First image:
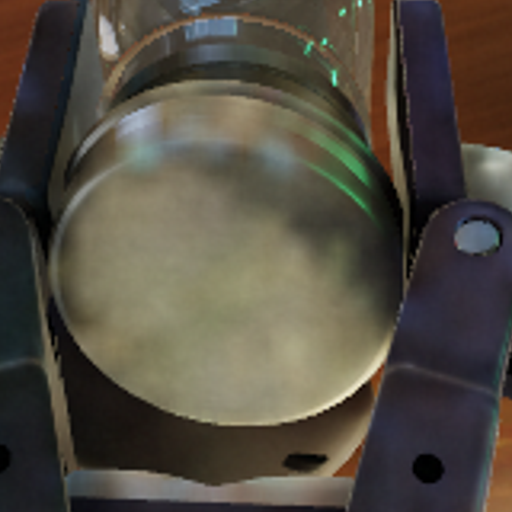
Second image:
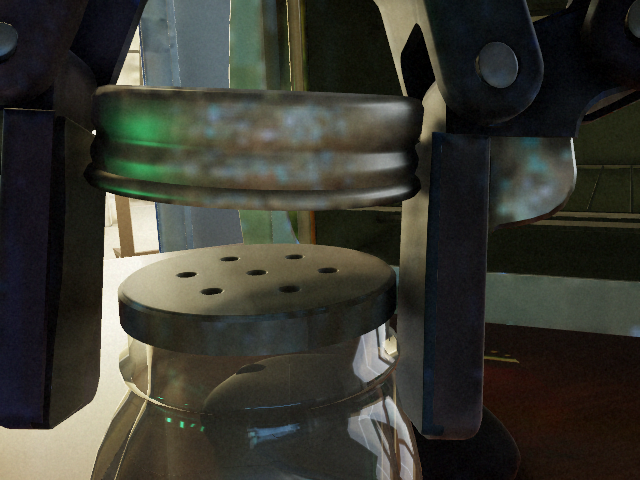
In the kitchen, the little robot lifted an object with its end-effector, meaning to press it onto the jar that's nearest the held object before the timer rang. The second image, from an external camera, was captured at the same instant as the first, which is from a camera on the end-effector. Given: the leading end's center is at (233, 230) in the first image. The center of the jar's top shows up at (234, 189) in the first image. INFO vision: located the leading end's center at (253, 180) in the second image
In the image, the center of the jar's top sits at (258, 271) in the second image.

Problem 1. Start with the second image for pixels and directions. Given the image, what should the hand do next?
Tilt the object's rear end 5 degrees left, pivoting on its leading end. Shift the object 4.7 mm farther from the camera. Then slide it straight on.
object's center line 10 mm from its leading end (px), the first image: (229, 282)
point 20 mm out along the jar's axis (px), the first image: (240, 287)
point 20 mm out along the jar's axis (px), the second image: (249, 136)
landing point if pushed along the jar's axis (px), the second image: (260, 279)
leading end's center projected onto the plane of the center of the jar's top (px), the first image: (229, 164)
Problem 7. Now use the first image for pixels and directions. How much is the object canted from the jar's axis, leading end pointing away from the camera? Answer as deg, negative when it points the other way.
+1
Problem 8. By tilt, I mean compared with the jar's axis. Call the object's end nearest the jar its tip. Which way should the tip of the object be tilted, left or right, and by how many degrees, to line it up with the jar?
Left, 5 degrees
